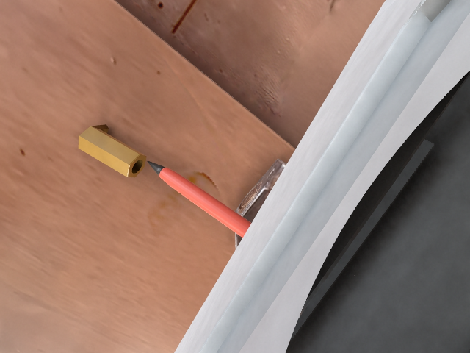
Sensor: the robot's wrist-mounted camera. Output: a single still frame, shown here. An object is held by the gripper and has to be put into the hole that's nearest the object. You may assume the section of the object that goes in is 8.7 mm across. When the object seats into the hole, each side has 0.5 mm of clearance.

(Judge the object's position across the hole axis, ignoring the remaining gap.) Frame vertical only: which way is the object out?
Toward the top
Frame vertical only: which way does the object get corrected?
Toward the bottom
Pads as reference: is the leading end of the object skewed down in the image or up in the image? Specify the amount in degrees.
0°
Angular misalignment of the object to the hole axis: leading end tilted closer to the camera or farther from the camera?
farther
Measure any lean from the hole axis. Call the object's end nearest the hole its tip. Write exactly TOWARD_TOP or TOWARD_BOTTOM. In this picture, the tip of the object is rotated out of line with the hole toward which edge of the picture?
TOWARD_TOP
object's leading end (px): [147, 161]
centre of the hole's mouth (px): [137, 166]
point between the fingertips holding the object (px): [269, 240]
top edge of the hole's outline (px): [141, 159]
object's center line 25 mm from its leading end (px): [177, 182]
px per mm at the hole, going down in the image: 1.7
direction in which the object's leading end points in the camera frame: [-0.82, -0.51, 0.27]
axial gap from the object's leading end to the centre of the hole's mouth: 2.9 mm
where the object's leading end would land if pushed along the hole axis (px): [143, 158]
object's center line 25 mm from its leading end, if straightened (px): [181, 180]
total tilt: 11°
